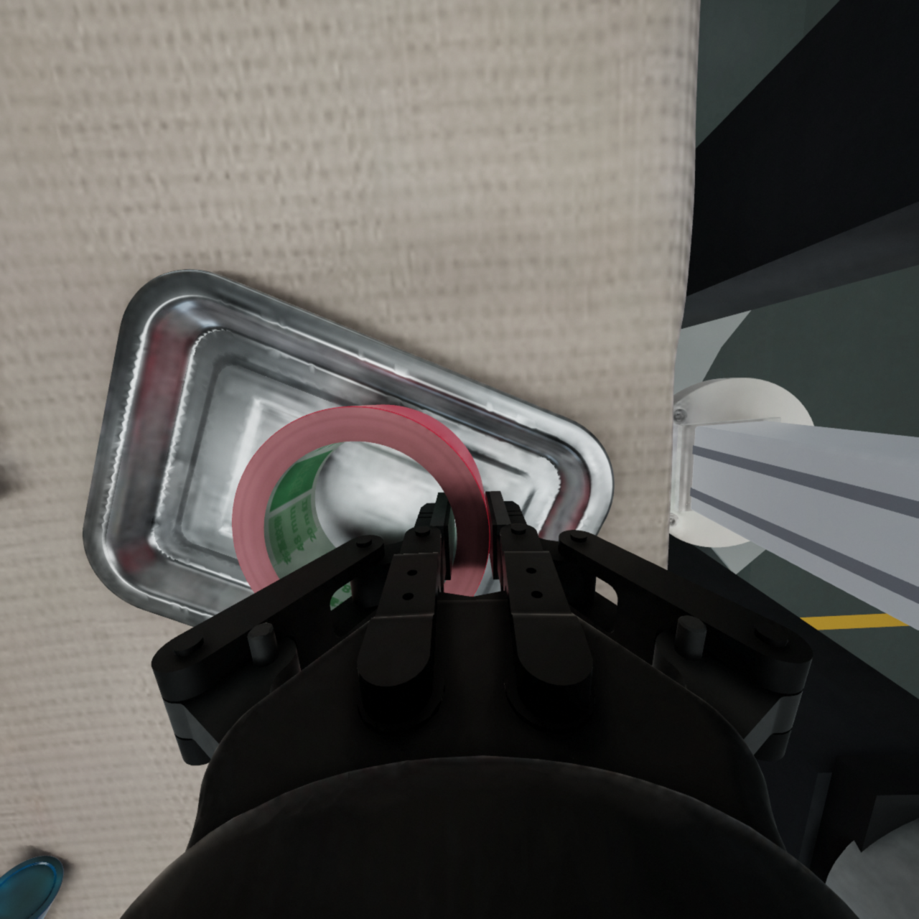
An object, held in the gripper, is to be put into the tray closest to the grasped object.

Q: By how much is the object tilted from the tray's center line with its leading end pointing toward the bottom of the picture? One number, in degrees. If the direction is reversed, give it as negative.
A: 2
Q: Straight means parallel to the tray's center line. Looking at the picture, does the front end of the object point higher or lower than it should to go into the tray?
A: lower
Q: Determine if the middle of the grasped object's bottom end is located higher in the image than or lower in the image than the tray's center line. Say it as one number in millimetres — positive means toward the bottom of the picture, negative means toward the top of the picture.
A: -11.2
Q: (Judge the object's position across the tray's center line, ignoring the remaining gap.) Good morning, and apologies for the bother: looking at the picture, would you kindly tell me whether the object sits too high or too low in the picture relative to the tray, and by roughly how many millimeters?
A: Too high, by 11.2 mm
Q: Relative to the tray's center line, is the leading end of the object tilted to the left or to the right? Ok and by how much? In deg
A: right, 1 deg
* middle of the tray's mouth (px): (341, 521)
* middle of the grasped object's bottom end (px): (387, 503)
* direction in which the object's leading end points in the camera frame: [0.02, -0.17, 0.99]
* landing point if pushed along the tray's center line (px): (388, 501)
